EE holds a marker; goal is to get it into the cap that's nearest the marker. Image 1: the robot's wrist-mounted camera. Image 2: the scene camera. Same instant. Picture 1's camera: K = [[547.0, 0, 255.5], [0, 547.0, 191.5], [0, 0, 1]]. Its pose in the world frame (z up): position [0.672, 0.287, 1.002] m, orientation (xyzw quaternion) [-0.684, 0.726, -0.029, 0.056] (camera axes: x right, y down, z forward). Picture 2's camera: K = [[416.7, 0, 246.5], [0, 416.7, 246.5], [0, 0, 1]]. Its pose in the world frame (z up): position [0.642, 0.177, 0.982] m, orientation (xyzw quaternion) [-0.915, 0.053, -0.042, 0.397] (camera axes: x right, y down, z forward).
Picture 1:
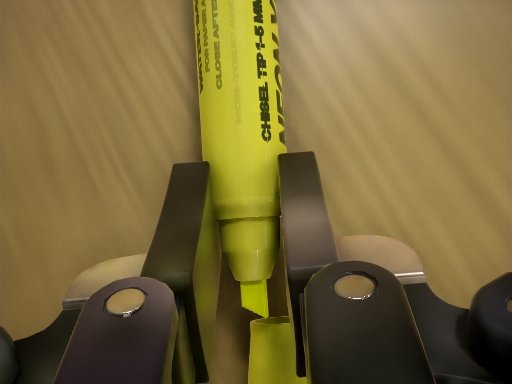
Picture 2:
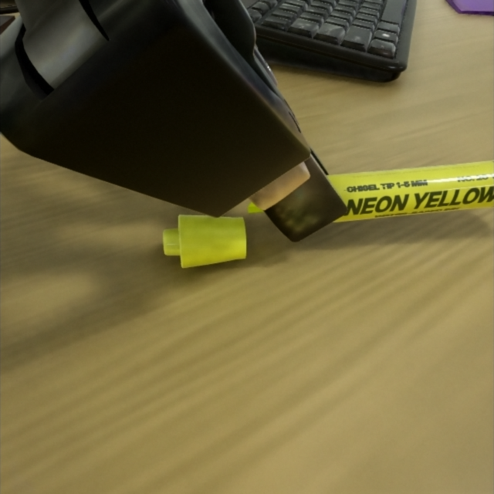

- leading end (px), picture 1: (260, 317)
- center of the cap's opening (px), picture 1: (284, 319)
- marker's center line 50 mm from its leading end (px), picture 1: (243, 68)
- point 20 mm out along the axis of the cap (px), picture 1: (278, 226)
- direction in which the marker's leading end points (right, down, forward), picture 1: [0.07, 0.99, -0.08]
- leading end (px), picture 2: (247, 207)
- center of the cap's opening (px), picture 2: (243, 237)
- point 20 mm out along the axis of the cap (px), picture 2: (298, 234)
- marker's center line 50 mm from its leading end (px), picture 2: (384, 195)
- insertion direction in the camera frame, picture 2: [-0.99, 0.06, -0.12]
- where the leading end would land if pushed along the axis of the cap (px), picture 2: (242, 208)
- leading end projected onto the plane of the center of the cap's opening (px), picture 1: (260, 326)

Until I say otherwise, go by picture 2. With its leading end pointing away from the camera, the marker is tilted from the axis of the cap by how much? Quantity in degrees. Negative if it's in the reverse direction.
+1

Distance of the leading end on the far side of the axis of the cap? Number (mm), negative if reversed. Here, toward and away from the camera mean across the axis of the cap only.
-2.6

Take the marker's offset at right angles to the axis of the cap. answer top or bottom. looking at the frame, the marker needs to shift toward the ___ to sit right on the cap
bottom

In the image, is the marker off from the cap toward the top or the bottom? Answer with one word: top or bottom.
top
